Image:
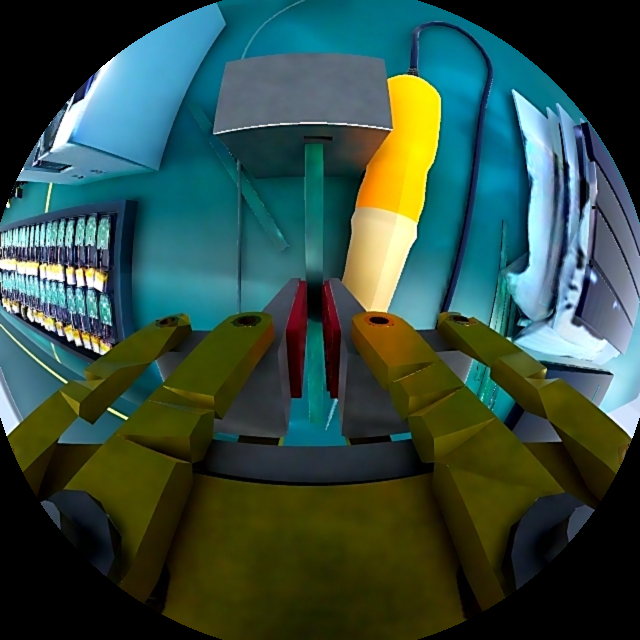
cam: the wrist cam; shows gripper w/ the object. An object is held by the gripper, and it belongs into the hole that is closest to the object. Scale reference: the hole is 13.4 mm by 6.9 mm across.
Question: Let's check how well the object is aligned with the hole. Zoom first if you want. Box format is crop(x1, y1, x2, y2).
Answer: crop(270, 130, 370, 230)
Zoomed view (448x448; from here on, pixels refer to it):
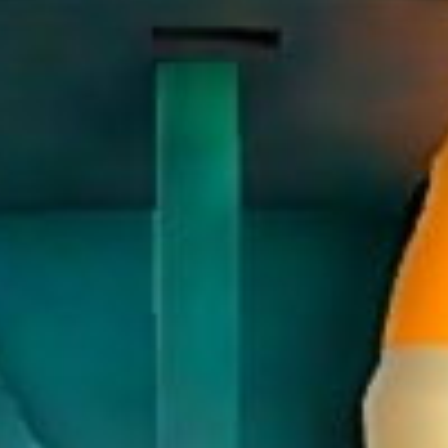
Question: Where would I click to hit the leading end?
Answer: (197, 62)
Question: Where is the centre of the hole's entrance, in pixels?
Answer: (216, 43)
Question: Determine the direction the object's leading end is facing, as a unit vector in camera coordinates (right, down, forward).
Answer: [0.00, -0.93, -0.36]
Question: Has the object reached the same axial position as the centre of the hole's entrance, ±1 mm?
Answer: Yes
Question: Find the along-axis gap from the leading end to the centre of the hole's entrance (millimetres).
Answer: 0.6
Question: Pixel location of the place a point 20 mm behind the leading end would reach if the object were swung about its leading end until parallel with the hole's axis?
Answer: (196, 237)
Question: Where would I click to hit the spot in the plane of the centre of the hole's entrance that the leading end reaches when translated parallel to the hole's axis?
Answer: (197, 57)
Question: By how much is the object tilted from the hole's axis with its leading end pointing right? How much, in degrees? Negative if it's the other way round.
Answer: 0
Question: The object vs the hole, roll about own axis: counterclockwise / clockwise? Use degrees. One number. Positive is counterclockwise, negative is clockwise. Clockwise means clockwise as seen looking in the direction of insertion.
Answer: +1
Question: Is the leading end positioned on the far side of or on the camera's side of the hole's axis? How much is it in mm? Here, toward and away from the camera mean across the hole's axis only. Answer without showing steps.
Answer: 3.6 mm to the far side
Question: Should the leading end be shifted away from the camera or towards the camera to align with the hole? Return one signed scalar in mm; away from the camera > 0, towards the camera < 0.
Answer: -3.6
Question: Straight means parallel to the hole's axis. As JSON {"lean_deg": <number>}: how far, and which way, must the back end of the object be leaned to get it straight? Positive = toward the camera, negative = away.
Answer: {"lean_deg": 3}
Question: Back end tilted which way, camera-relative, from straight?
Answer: Away from the camera.
